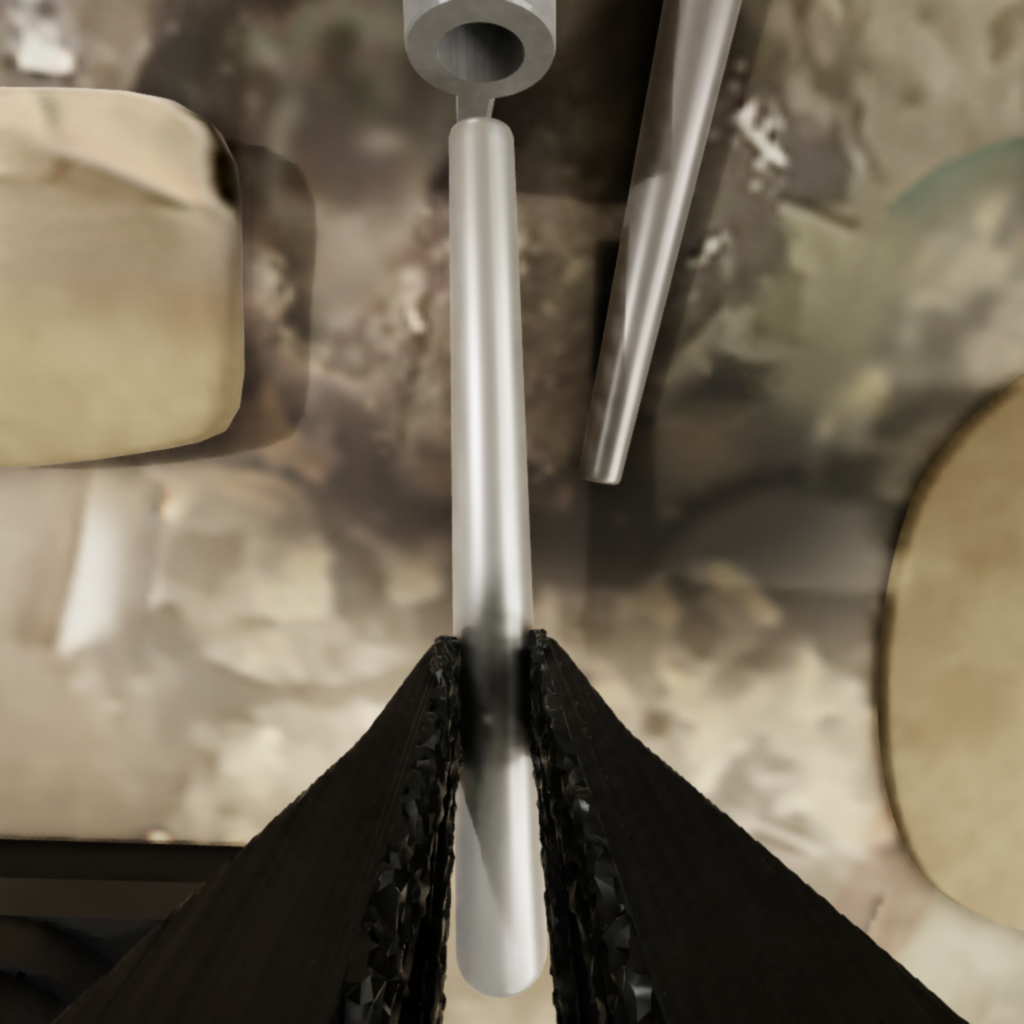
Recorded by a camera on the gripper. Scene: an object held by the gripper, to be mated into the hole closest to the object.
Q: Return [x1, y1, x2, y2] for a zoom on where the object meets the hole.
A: [260, 0, 730, 470]
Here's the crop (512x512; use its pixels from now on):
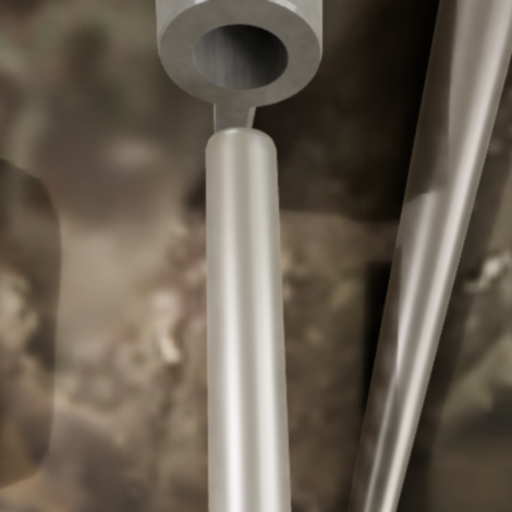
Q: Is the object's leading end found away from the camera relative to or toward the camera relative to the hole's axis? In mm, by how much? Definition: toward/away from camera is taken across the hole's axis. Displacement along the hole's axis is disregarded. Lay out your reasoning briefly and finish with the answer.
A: Leading end at (240, 144), hole at (240, 59)
Gap along the axis ≈ 8.7 mm
Pushed straight in, it lands at (239, 78)
Its miss has a component of 18.4 px away from the camera
Scale that way ≈ 4.73 px/mm
Offset = 18.4 / 4.73 = 3.9 mm
So: Away, 3.9 mm
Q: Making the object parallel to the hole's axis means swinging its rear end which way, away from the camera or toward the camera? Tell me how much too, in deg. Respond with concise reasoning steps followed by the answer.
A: If it were straight, the object would be seen about 64° from end-on
It's seen about 63° from end-on
Its rear end leans 64 - 63 = 1° toward the camera, so its leading end points away from the camera
So: Away, 1°
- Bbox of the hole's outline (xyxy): [192, 24, 288, 89]
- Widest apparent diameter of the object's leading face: 71 px
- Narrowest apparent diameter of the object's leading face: 40 px
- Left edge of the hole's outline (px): (192, 58)
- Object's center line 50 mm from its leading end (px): (249, 486)
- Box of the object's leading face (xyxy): [205, 123, 276, 162]
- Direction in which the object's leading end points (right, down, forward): [-0.02, -0.99, -0.15]
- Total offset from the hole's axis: 3.9 mm
